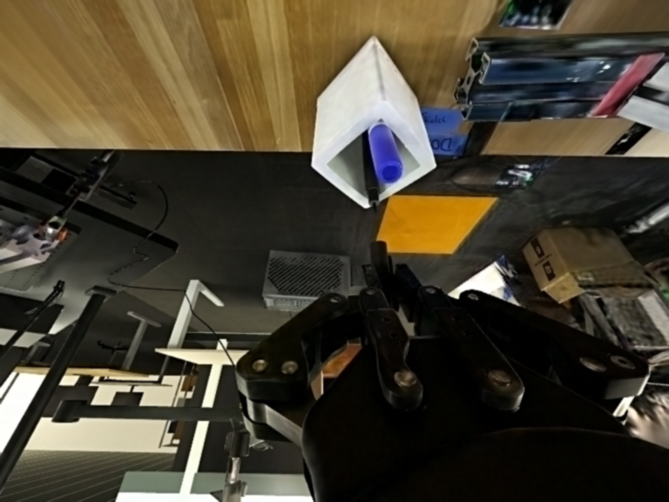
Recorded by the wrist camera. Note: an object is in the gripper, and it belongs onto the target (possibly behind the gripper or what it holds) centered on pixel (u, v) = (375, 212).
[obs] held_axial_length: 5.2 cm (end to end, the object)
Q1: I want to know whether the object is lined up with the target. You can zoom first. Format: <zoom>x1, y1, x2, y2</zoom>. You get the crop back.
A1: <zoom>330, 180, 440, 290</zoom>
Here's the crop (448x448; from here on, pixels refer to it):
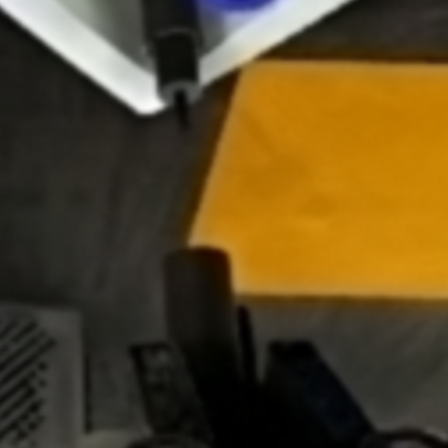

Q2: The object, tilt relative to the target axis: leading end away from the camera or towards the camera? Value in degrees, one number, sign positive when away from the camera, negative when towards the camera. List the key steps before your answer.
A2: If it were straight, the object would be seen about 57° from end-on
It's seen about 66° from end-on
Its tail end leans 66 - 57 = 9° away from the camera, so its leading end points towards the camera
So: -9
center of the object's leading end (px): [195, 260]
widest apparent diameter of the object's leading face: 70 px
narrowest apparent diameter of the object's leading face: 28 px
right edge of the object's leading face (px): [230, 256]
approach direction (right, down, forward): [0.02, -0.85, 0.53]
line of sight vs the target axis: 50 deg
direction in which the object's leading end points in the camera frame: [-0.02, -0.92, 0.39]
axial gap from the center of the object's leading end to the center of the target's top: 30.1 mm
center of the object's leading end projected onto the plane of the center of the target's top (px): [183, 132]
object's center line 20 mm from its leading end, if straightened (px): [203, 358]
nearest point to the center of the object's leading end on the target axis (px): [195, 259]
